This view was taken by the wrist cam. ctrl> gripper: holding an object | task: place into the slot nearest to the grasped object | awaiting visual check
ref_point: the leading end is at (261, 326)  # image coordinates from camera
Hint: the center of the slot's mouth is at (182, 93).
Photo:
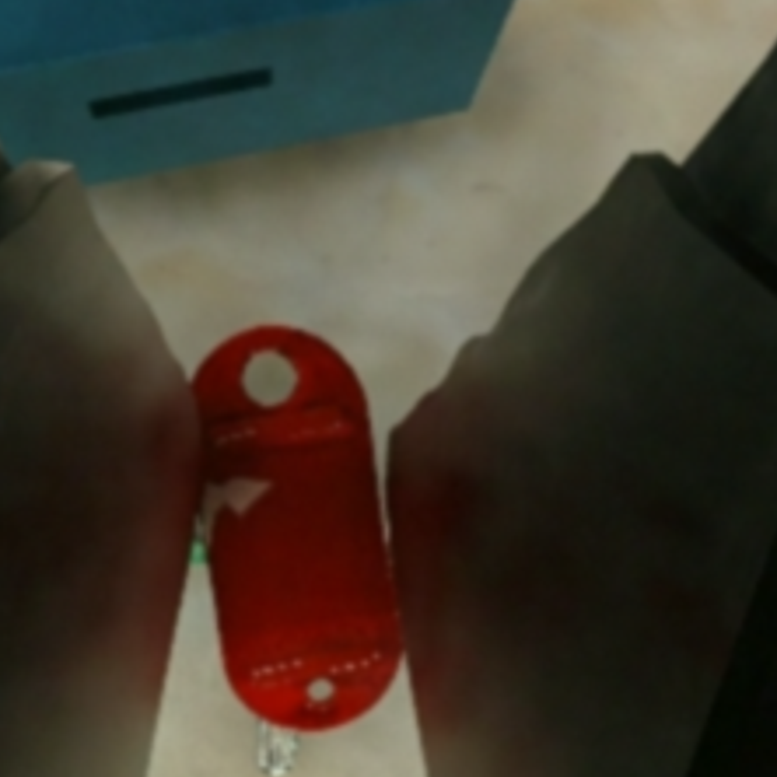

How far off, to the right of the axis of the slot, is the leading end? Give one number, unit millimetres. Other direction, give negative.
2.4
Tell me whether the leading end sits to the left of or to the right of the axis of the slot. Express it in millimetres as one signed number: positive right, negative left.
2.4
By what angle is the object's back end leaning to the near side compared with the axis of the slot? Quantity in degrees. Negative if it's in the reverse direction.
-11
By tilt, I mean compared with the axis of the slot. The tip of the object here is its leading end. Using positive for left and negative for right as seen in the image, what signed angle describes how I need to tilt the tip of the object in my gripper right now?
5°
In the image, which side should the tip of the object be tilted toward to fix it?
Left
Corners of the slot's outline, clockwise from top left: (86, 101), (272, 66), (272, 84), (92, 119)
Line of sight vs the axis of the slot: 58°
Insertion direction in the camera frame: [-0.25, -0.95, 0.17]
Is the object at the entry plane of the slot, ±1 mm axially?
No
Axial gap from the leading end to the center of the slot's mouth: 32.8 mm
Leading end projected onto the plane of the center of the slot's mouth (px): (199, 84)
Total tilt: 12°
